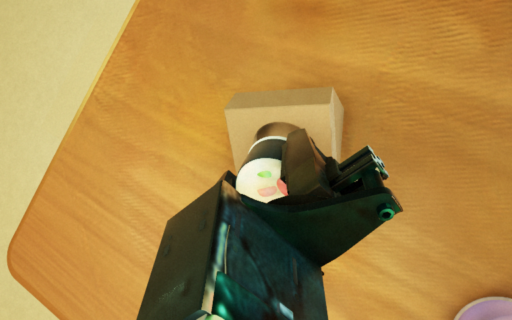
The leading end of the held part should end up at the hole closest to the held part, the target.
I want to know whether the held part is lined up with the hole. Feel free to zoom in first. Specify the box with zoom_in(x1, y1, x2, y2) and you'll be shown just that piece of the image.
zoom_in(220, 110, 350, 240)
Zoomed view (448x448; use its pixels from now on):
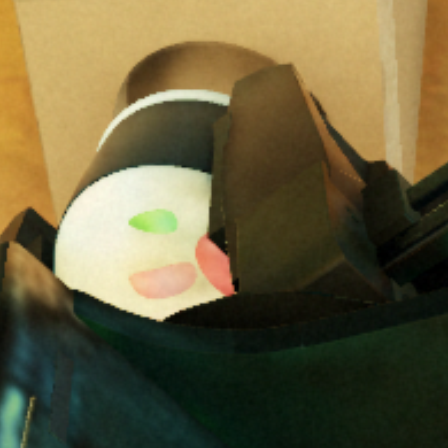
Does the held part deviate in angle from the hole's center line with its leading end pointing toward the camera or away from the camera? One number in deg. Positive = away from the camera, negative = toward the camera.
5
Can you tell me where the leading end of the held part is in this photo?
(205, 190)
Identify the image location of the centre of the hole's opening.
(221, 143)
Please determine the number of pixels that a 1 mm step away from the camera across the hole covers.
5.6
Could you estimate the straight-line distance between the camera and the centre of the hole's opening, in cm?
21.6 cm
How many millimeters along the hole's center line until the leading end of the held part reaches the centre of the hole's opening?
14.2 mm
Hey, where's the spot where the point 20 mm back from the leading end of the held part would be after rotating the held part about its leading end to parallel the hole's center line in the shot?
(181, 266)
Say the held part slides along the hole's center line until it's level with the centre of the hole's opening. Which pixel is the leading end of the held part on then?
(220, 144)
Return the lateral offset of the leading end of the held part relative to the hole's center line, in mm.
0.3 mm
